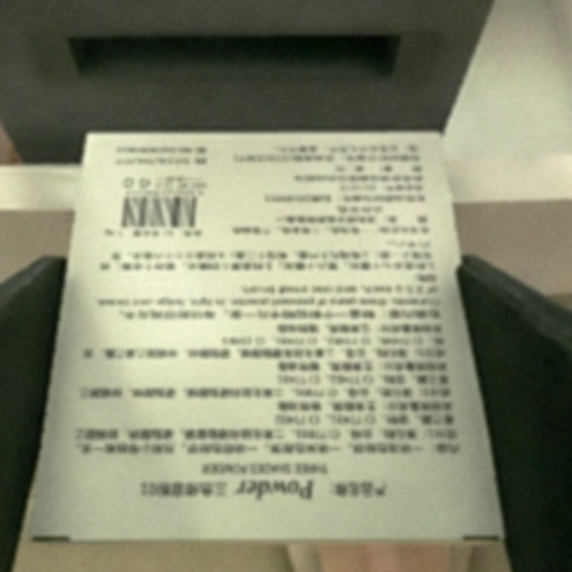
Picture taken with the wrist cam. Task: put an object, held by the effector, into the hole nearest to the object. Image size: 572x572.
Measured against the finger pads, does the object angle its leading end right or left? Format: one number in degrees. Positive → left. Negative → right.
0
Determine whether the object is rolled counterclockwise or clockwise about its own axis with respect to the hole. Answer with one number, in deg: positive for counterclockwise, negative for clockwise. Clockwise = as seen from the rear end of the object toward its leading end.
0
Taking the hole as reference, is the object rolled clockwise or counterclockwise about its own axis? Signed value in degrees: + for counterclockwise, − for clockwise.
0
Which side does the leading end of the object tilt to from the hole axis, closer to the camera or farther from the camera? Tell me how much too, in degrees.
Closer, 1°
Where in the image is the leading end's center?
(263, 148)
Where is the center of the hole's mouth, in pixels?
(234, 57)
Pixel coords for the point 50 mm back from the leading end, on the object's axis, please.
(264, 377)
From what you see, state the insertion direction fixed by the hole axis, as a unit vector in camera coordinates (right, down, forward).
[0.00, -0.84, 0.55]
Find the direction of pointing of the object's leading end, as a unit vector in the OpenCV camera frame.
[0.00, -0.85, 0.53]
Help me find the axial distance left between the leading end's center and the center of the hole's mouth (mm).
24.6 mm
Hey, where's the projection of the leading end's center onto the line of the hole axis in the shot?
(232, 143)
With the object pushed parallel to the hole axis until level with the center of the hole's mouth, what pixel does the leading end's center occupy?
(263, 62)
